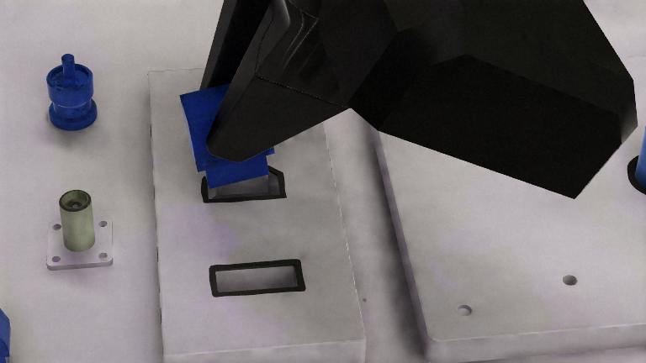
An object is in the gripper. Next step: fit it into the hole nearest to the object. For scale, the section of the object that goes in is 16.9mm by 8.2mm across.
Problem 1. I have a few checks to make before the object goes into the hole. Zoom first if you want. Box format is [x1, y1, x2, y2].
[160, 50, 310, 200]
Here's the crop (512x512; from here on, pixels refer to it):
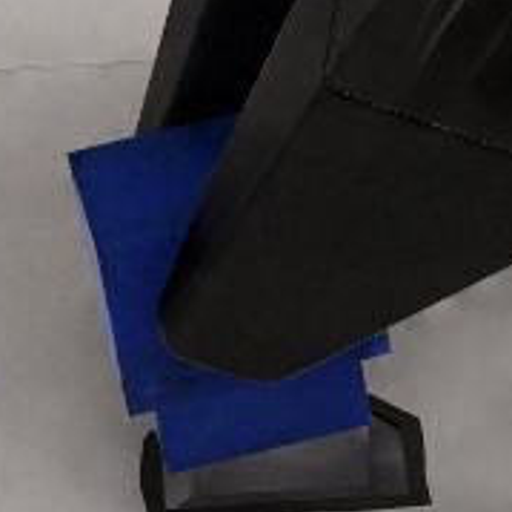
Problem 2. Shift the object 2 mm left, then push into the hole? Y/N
No. That move goes the wrong way. Tilt the object's tail end 7 degrees right, pivoting on its bottom. Roll it 8 degrees clockwise, as seen from its tail end. Move the object 2 mm right. Then guide it straight in.
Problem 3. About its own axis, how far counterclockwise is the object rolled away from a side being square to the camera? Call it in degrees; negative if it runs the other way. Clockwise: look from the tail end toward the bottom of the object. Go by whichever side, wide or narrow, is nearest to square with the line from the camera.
5
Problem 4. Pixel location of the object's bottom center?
(260, 417)
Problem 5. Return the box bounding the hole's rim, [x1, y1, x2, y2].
[160, 407, 408, 507]
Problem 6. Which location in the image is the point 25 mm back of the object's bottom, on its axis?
(215, 178)
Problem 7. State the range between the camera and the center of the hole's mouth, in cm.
41.1 cm
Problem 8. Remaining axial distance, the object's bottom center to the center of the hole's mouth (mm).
4 mm
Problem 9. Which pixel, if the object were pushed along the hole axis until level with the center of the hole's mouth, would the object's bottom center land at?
(261, 456)
